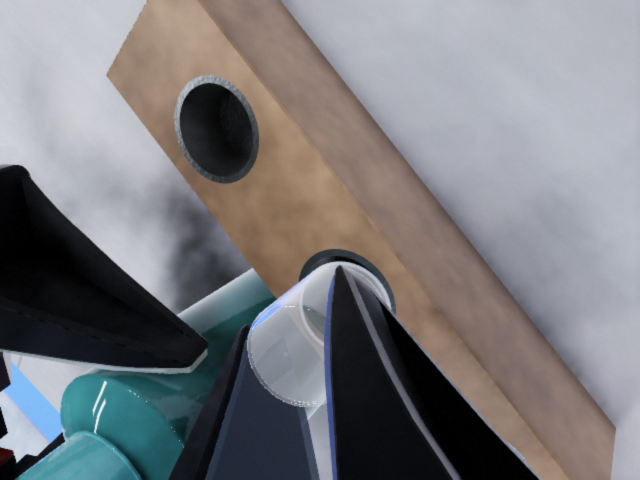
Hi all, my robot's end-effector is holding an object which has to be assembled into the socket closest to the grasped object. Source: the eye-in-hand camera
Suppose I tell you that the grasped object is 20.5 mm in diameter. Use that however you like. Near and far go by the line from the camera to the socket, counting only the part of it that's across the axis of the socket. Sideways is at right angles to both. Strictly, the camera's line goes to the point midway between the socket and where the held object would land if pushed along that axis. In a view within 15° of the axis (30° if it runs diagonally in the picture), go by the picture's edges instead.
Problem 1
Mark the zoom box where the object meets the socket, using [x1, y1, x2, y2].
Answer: [200, 160, 480, 440]
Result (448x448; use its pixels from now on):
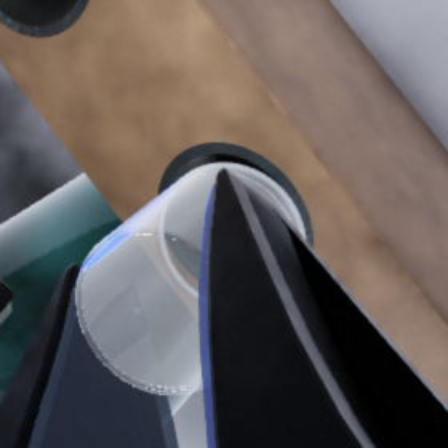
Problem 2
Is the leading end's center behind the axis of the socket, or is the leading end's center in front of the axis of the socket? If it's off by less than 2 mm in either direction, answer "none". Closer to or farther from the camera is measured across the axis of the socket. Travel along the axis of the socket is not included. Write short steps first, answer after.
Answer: Leading end at x=230, y=237, socket at x=231, y=224
Gap along the axis ≈ 8.3 mm
Pushed straight in, it lands at x=258, y=211
Its miss has a component of 27.8 px toward the viewer
Scale that way ≈ 5.57 px/mm
Offset = 27.8 / 5.57 = 5.0 mm
=> in front
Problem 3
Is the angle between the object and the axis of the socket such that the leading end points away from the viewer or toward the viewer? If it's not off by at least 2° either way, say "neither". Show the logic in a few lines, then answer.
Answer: Leading end at x=230, y=237
20 mm back along its center line: x=171, y=296
If it were straight, that would be at x=149, y=314
The difference has a component of 25.5 px toward the viewer
At about 6.25 px/mm, that's 25.5 / 6.25 = 4.1 mm
Its rear end leans asin(4.1 / 20) = 12° that way, so its leading end points away from the viewer
=> away
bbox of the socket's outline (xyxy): [167, 153, 301, 291]
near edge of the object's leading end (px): x=282, y=188
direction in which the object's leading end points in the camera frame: [0.37, -0.22, 0.90]
